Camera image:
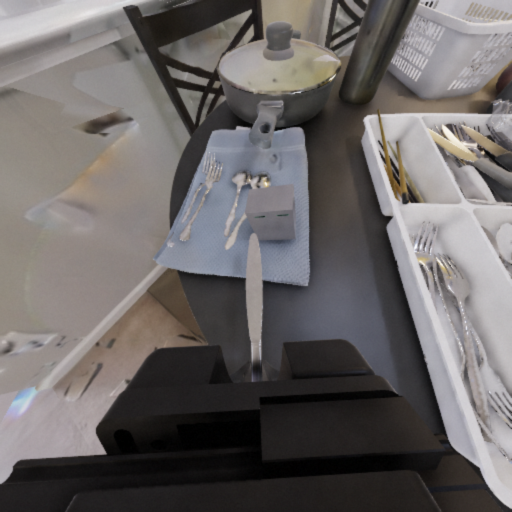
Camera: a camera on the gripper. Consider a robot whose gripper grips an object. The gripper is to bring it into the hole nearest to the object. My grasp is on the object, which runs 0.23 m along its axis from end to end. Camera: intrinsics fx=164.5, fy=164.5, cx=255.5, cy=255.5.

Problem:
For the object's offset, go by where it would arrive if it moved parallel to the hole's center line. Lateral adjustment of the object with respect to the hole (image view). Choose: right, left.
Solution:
Right
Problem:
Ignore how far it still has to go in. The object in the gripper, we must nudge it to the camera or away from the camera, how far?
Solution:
To the camera, 7 mm.
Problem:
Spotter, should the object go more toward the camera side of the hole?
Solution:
Yes
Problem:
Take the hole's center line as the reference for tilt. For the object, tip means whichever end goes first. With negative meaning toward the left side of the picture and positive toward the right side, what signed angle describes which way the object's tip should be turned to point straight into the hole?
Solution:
+9°
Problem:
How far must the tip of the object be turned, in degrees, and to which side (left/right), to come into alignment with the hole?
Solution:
9 degrees, right
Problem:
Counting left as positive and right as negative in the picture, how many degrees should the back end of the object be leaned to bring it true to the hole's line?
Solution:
9°
